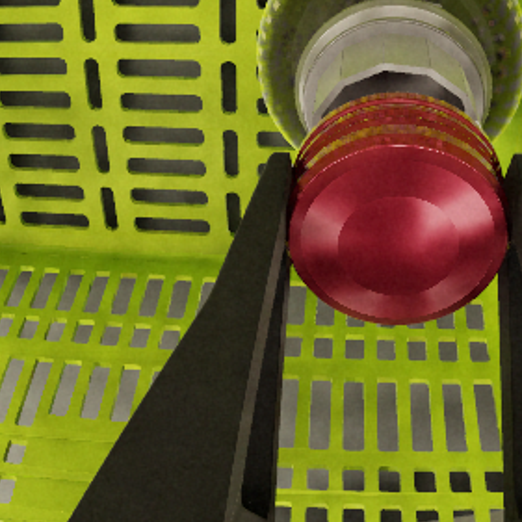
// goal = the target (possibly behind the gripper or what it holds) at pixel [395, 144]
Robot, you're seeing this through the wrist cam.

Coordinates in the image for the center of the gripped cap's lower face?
(395, 184)
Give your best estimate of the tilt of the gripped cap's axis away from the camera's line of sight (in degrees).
31
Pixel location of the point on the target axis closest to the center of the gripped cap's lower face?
(395, 162)
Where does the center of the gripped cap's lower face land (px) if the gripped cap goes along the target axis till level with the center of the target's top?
(395, 165)
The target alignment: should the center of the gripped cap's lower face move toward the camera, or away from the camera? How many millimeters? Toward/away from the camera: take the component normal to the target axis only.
5 mm toward
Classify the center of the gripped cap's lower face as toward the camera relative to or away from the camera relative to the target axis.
Away
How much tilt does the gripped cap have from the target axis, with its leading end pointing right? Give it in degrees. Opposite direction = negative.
0
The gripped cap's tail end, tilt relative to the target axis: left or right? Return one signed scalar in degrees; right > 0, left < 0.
0
